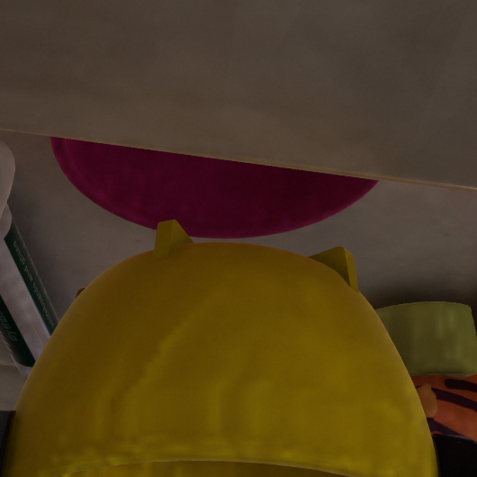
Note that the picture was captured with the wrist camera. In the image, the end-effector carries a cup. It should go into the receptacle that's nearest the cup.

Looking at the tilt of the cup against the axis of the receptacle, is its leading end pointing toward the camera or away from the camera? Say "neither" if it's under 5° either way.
neither
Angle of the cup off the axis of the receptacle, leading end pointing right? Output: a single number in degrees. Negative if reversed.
1
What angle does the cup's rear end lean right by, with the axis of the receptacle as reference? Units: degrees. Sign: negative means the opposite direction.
-1
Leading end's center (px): (224, 290)
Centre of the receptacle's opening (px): (224, 149)
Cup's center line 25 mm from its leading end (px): (219, 456)
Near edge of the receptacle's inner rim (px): (224, 38)
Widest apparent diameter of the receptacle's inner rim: 322 px
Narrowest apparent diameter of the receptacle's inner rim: 194 px
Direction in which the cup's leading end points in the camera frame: [0.02, -0.80, 0.60]
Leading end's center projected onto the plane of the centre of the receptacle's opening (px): (224, 148)
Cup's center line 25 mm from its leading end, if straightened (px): (224, 455)
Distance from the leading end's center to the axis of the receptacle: 0.2 mm
